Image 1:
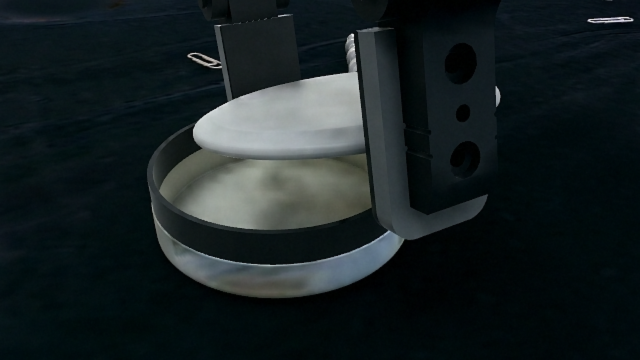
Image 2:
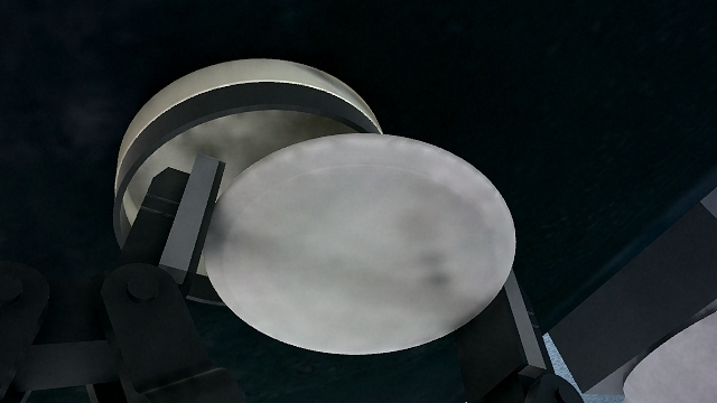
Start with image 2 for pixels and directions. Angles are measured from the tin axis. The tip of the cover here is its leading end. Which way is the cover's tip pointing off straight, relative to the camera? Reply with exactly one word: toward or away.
away
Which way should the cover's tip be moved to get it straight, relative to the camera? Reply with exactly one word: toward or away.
toward
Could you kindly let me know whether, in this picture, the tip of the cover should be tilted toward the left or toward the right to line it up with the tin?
The tip should be tilted toward the left.
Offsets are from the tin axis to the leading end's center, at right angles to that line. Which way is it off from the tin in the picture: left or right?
Right
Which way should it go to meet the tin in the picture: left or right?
Left
